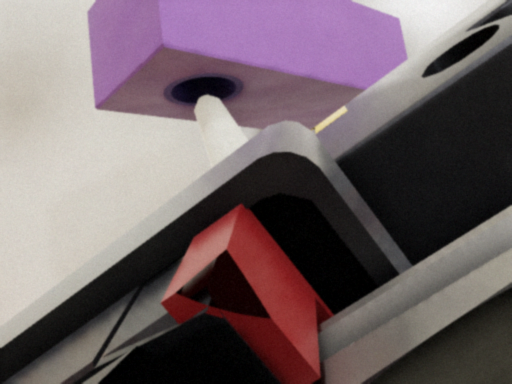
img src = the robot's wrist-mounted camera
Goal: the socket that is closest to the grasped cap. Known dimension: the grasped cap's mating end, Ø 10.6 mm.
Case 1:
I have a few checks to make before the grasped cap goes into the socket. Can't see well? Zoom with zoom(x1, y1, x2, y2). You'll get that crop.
zoom(140, 60, 260, 180)
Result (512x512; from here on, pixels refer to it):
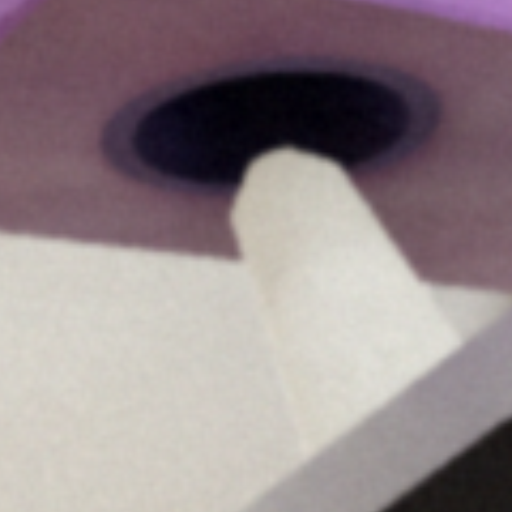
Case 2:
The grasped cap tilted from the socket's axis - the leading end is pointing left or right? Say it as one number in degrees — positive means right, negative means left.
-18
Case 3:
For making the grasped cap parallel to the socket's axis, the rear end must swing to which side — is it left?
yes
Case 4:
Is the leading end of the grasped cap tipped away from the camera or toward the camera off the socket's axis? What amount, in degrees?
away, 4°
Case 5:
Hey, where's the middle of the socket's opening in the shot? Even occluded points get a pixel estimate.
(272, 131)
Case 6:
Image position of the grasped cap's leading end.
(271, 164)
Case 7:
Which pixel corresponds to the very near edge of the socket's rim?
(265, 72)
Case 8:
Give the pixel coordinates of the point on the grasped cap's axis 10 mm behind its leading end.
(348, 320)
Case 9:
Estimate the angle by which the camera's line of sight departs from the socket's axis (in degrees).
67°
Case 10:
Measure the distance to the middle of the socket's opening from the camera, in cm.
12.5 cm
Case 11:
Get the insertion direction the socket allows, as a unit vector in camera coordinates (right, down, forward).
[-0.14, -0.97, 0.20]
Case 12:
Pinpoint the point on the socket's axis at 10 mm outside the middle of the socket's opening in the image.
(294, 305)
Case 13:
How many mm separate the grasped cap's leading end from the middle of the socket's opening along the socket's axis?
2.0 mm
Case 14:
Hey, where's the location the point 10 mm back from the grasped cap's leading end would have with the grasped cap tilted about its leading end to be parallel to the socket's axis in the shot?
(293, 340)
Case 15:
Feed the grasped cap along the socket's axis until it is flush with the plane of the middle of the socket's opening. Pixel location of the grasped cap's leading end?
(267, 129)
